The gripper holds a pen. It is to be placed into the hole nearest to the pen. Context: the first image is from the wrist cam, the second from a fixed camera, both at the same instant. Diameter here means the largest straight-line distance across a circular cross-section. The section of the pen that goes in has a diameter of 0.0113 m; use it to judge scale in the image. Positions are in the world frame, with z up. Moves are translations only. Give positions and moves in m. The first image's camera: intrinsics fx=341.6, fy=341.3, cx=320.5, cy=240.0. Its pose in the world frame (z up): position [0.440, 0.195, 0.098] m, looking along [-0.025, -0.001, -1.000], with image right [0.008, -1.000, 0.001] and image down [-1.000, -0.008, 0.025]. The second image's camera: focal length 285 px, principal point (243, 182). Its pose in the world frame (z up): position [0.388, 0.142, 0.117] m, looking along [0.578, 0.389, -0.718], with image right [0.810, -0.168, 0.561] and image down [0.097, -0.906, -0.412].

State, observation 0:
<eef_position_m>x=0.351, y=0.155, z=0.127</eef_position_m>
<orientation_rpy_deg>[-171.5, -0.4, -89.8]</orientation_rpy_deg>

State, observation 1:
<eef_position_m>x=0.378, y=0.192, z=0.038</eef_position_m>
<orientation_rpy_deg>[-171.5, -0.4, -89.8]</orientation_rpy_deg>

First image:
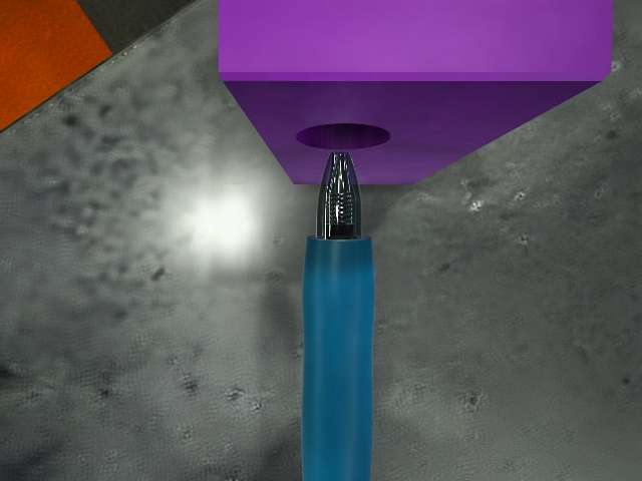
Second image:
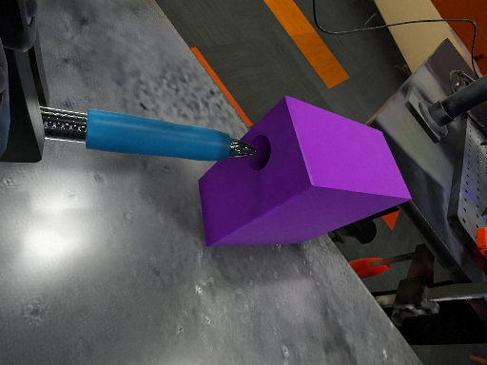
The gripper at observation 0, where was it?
x=0.351, y=0.155, z=0.127
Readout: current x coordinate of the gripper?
0.378 m
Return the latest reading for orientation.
[-171.5, -0.4, -89.8]
